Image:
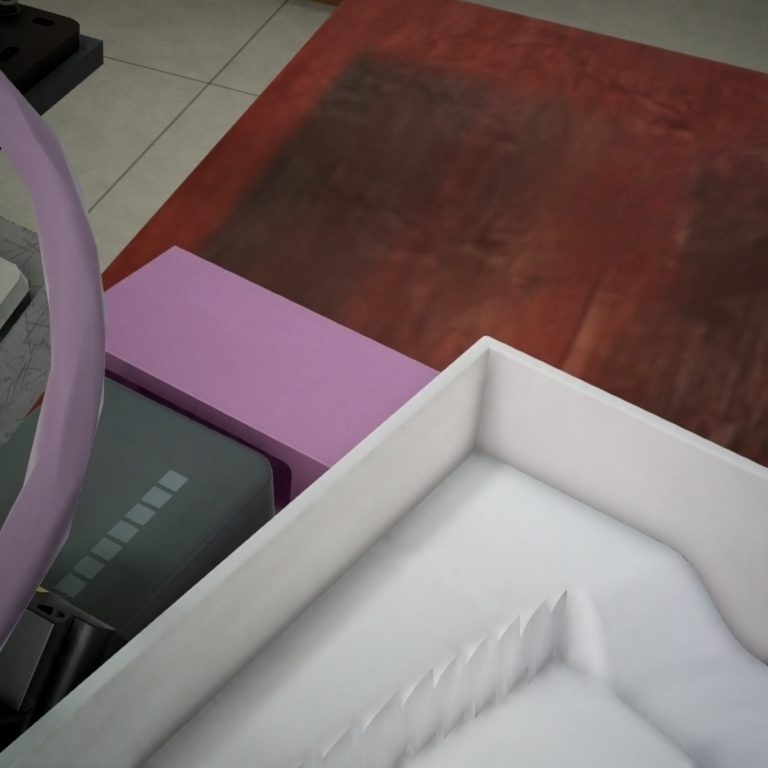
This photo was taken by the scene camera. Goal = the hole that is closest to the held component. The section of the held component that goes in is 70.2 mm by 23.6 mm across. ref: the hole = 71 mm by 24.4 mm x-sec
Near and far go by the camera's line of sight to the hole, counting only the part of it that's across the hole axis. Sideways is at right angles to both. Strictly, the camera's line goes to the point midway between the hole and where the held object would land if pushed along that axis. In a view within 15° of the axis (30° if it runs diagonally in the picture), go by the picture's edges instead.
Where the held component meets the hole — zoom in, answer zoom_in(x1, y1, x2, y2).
zoom_in(0, 230, 440, 670)
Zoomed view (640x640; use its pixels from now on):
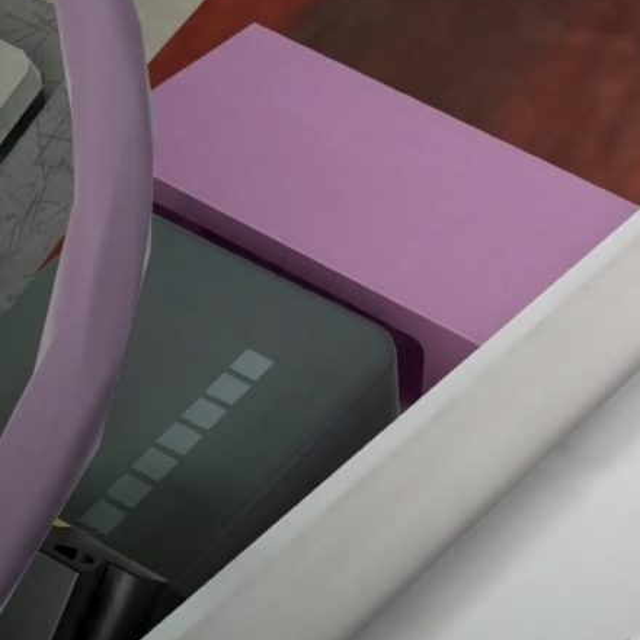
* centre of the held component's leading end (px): [269, 304]
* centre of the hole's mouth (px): [274, 312]
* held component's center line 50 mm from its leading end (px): [96, 469]
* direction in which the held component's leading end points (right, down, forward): [0.55, -0.57, 0.61]
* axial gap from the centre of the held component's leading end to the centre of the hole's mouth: 2 mm
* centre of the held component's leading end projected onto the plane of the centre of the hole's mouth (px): [274, 300]
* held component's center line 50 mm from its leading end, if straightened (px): [91, 444]
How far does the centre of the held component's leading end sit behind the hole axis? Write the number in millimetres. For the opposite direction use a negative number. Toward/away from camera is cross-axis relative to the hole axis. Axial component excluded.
-3
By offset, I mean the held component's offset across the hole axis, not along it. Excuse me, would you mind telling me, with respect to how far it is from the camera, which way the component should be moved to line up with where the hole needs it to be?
Farther from the camera
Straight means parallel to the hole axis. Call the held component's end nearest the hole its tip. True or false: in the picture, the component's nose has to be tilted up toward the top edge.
False
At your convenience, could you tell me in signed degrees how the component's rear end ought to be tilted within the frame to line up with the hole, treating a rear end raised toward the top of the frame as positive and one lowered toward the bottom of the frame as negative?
+4.7°
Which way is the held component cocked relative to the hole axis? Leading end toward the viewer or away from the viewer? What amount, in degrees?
toward, 5.1°
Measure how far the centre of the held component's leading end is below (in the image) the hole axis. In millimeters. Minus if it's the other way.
-2
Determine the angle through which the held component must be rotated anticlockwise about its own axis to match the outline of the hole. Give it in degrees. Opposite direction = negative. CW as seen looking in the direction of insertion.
-1.2
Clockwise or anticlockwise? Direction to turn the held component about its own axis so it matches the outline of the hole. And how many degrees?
clockwise, 1.2°
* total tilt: 7.0°
